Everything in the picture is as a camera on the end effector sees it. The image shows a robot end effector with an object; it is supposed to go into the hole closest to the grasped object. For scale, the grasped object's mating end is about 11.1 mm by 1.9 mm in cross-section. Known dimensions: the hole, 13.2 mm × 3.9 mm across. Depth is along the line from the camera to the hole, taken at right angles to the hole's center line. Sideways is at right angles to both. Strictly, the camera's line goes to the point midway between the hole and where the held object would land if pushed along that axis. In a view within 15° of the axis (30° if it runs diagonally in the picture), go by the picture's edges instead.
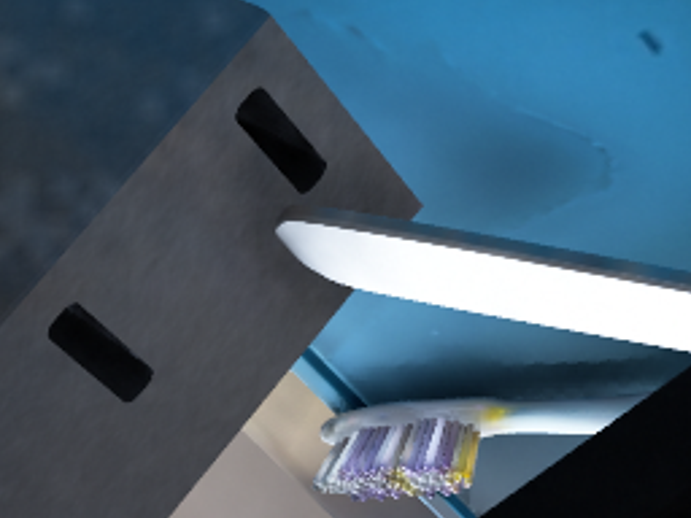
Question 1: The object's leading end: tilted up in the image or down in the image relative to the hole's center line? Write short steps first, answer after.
Leading end at (286, 238)
30 mm back along its center line: (543, 285)
If it were straight, that would be at (509, 367)
The difference has a component of 88.0 px up in the image
At about 12.19 px/mm, that's 88.0 / 12.19 = 7.2 mm
Its tail end leans asin(7.2 / 30) = 14° that way, so its leading end points down in the image
Final answer: down
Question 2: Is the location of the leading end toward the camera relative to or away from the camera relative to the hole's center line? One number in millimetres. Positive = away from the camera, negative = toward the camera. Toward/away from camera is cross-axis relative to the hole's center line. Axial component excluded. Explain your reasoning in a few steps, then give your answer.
Leading end at (286, 238), hole at (282, 141)
Gap along the axis ≈ 3.5 mm
Pushed straight in, it lands at (264, 225)
Its miss has a component of 25.1 px away from the camera
Scale that way ≈ 8.04 px/mm
Offset = 25.1 / 8.04 = 3.1 mm
Final answer: 3.1
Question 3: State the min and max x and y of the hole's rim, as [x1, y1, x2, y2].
[235, 88, 326, 193]
